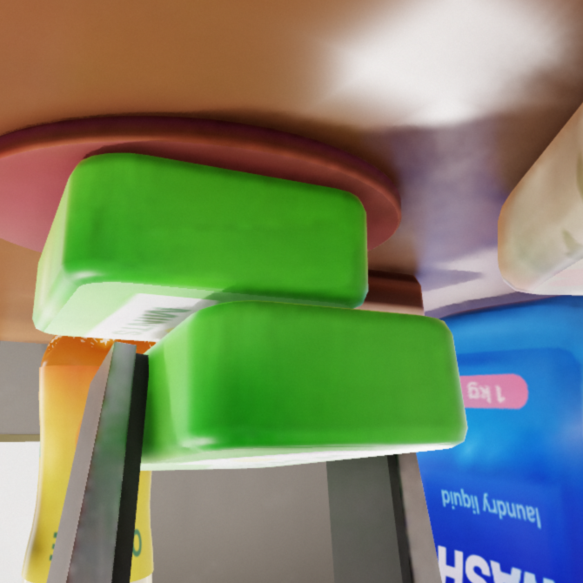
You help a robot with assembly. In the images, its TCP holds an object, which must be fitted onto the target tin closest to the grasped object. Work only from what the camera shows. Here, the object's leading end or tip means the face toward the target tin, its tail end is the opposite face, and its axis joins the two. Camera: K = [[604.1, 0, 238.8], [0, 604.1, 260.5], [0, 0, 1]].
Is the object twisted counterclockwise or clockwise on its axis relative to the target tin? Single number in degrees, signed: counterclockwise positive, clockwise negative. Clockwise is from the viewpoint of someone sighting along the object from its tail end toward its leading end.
-0.7
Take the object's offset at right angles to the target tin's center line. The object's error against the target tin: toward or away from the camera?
Away
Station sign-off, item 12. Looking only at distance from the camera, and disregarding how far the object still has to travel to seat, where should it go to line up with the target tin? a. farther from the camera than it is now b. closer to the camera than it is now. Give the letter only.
b
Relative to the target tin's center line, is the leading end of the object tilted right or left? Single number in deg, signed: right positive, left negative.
-3.0
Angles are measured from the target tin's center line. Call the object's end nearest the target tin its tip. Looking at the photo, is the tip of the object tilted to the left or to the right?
To the left.
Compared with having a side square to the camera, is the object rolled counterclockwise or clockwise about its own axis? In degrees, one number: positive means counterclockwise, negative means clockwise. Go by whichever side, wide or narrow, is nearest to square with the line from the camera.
-23.7
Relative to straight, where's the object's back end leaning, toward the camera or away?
It's leaning toward the camera.
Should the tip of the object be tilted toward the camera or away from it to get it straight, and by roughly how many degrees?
Toward the camera, 7.2°
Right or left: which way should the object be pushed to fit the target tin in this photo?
It should be pushed to the left.
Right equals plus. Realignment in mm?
-16.7 mm
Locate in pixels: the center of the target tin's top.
[169, 323]
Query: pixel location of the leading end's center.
[245, 358]
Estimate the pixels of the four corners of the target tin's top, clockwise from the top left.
[70, 273], [388, 305], [216, 346], [31, 334]
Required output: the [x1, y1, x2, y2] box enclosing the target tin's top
[31, 273, 388, 346]
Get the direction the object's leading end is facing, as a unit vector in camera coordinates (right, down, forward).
[-0.03, -0.94, 0.35]
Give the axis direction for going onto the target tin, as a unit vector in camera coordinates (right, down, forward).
[0.03, -0.97, 0.24]
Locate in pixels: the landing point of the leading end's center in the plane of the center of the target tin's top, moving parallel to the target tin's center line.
[246, 328]
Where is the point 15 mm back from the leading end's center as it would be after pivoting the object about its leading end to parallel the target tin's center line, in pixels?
[243, 428]
